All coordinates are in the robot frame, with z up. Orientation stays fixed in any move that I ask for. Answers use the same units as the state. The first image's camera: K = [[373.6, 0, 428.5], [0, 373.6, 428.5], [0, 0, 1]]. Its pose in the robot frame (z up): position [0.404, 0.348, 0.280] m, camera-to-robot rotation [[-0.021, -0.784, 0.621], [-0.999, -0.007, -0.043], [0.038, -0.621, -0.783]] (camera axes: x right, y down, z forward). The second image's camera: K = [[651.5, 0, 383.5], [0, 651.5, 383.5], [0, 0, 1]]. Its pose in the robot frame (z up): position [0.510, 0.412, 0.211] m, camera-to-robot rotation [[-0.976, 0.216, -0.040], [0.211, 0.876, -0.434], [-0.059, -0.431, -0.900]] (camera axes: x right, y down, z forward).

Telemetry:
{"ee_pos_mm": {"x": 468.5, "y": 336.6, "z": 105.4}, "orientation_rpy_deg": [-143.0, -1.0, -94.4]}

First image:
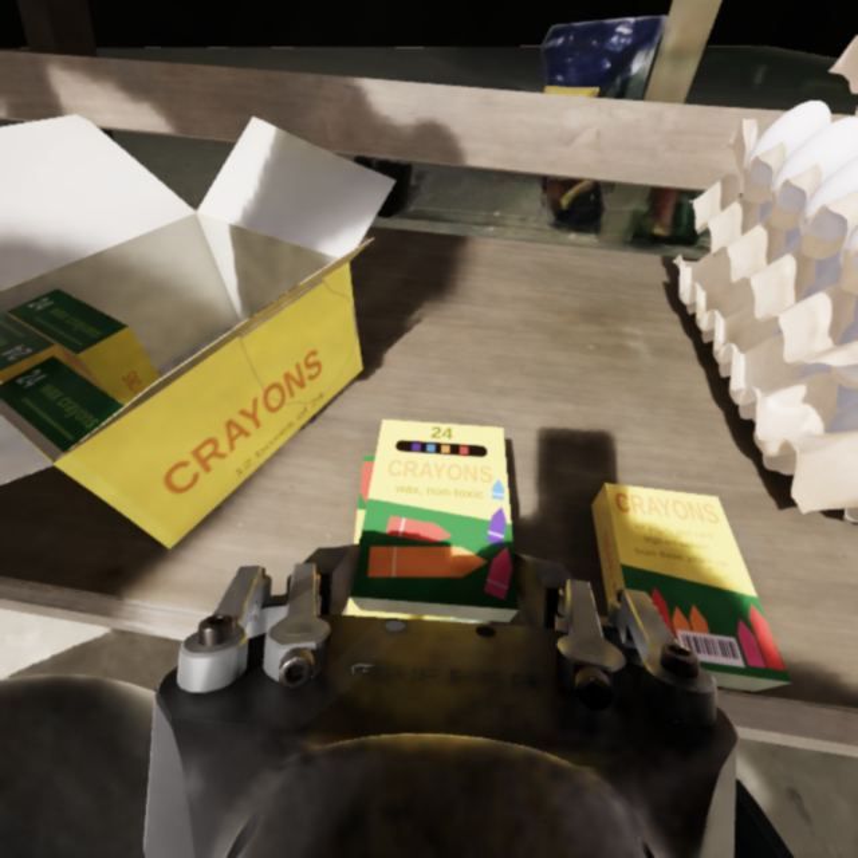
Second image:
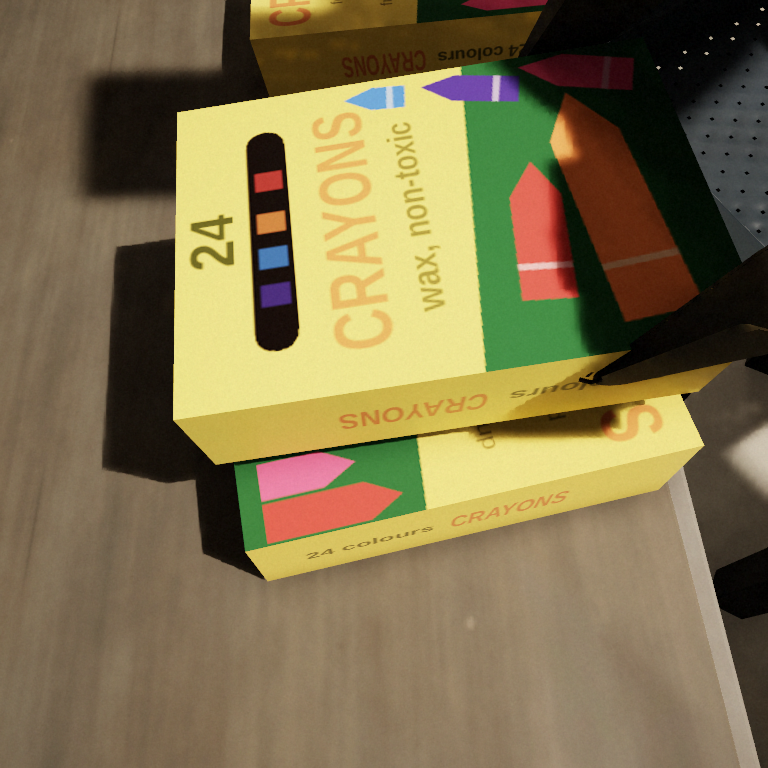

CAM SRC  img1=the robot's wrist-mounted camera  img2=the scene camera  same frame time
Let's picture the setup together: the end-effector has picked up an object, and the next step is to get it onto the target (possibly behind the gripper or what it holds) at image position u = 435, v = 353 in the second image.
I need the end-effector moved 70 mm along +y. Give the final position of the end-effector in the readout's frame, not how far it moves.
{"x": 468.5, "y": 406.6, "z": 105.4}
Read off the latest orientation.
[-143.0, -1.0, -94.4]
